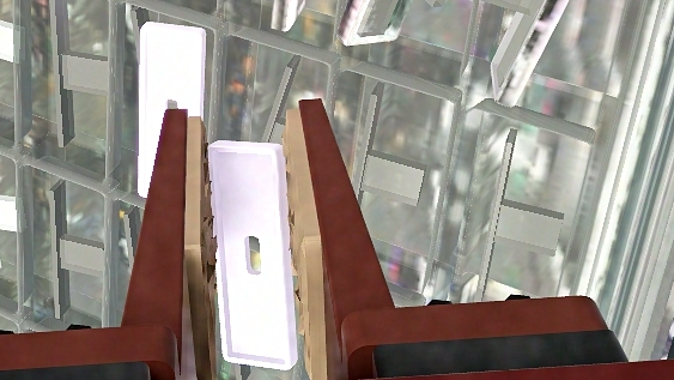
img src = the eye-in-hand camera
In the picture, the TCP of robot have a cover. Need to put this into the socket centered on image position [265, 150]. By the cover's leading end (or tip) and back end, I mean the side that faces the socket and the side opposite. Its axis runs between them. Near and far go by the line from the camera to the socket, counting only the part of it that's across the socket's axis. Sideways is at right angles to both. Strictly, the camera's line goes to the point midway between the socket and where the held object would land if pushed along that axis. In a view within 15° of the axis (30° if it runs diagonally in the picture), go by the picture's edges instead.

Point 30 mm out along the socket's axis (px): x=179, y=225

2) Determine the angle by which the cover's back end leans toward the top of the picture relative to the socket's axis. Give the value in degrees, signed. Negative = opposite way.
4

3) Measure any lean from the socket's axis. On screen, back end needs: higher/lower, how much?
Lower, 4°

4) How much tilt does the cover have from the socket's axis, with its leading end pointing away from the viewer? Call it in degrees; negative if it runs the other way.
10

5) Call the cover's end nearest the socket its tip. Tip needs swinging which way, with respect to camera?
Toward the camera.
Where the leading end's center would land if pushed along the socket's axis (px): x=345, y=163

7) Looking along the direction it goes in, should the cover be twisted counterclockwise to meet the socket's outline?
No.
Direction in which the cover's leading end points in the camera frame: [0.44, -0.24, 0.86]
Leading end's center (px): x=257, y=252
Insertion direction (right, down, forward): [0.50, -0.39, 0.78]

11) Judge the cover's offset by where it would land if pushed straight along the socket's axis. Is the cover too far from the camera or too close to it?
Too close to the camera, by 11.1 mm.

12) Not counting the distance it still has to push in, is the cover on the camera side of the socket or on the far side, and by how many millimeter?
On the camera side, 11.1 mm.

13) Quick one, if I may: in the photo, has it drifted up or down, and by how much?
Down, 11.6 mm

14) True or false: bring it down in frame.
False
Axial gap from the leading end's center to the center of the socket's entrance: 32.9 mm

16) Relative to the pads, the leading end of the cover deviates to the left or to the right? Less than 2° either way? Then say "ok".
Right
